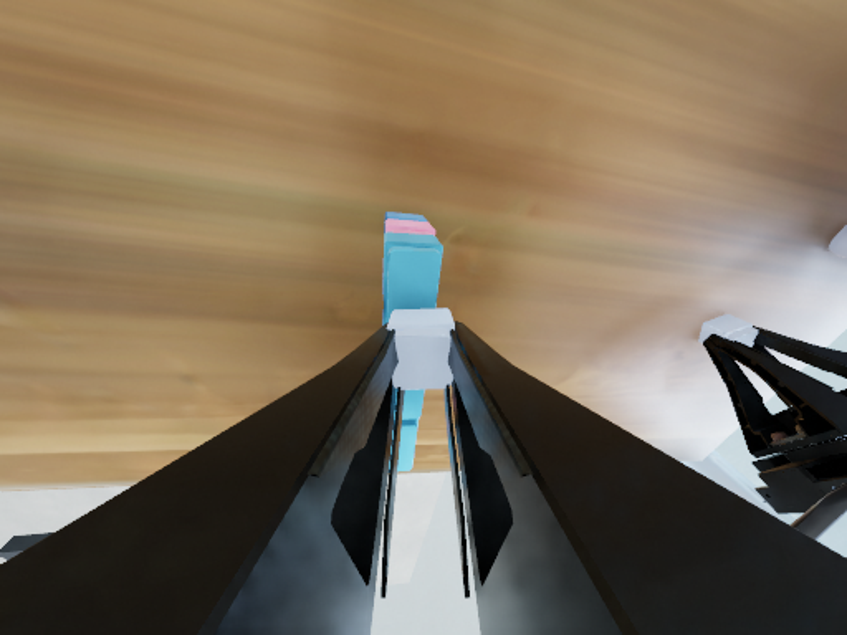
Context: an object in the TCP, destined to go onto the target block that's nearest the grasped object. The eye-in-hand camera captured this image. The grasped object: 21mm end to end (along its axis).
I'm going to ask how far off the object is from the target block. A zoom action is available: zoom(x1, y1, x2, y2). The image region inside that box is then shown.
zoom(240, 160, 500, 420)
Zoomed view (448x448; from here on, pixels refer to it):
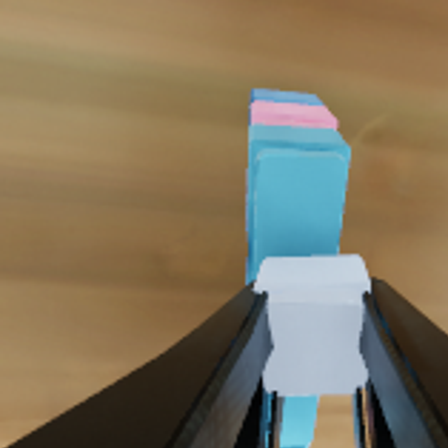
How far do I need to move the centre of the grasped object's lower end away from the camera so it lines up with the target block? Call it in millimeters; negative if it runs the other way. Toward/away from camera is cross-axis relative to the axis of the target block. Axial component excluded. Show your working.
Leading end at (313, 301), target block at (297, 246)
Gap along the axis ≈ 5.0 mm
Pushed straight on, it lands at (310, 289)
Its miss has a component of 44.2 px further from the camera
Scale that way ≈ 4.09 px/mm
Offset = 44.2 / 4.09 = 10.8 mm
=> -10.8
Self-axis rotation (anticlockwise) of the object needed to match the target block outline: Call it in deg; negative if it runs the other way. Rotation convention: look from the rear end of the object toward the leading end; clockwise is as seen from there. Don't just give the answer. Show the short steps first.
Across its leading end, its midline runs from (265, 302) to (361, 300)
Matched to the target block, that would run from (265, 298) to (361, 304)
So it's rolled about 6° anticlockwise
=> -6
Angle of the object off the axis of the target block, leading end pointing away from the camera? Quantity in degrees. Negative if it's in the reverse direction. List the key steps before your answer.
If it were straight, the object would be seen about 34° from end-on
It's seen about 23° from end-on
Its rear end leans 34 - 23 = 11° nearer to the camera, so its leading end points further from the camera
=> 11
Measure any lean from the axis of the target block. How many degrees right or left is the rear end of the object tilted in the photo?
5° left.
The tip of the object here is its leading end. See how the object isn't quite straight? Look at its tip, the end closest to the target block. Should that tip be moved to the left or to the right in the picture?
Left
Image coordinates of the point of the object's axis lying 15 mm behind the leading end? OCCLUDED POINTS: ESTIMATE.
(313, 335)
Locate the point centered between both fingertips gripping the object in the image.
(313, 309)
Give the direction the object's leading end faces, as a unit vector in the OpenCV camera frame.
[-0.01, -0.33, 0.94]
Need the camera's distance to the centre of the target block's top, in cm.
9.2 cm
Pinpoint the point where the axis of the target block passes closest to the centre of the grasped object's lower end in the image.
(299, 258)
